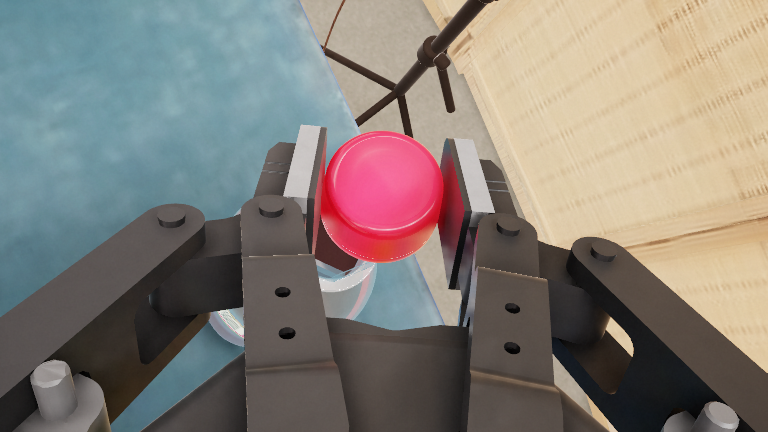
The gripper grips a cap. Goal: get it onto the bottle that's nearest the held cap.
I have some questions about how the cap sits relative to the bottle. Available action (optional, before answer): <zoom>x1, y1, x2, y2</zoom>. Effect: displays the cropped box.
<zoom>220, 140, 430, 350</zoom>
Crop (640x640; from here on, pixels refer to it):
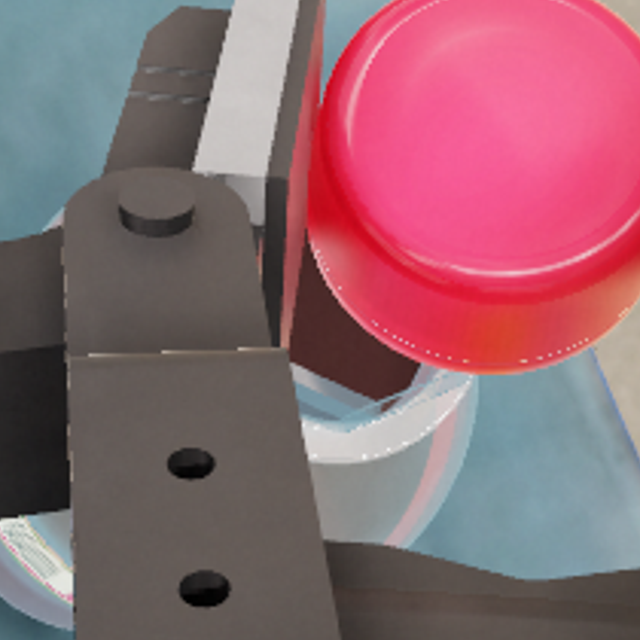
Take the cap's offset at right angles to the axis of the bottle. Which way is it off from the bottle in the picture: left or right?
Right
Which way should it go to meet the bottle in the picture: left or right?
Left
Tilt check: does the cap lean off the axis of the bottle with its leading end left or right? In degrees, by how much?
Right, 12 degrees
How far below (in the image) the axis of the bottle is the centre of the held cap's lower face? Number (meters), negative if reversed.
-0.0047
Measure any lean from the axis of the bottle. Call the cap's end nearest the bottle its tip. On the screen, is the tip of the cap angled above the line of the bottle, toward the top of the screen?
No
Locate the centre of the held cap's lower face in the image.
(485, 205)
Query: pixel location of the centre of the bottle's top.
(377, 273)
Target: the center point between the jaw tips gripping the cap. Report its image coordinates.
(497, 108)
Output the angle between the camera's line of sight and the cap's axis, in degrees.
23 degrees
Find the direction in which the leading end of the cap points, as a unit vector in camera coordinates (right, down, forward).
[-0.09, 0.37, 0.92]
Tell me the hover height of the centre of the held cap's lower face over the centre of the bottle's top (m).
0.0103 m
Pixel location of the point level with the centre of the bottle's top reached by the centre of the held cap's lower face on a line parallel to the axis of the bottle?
(453, 228)
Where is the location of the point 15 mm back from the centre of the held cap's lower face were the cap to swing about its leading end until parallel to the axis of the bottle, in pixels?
(539, 166)
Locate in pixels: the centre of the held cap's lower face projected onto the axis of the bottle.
(405, 252)
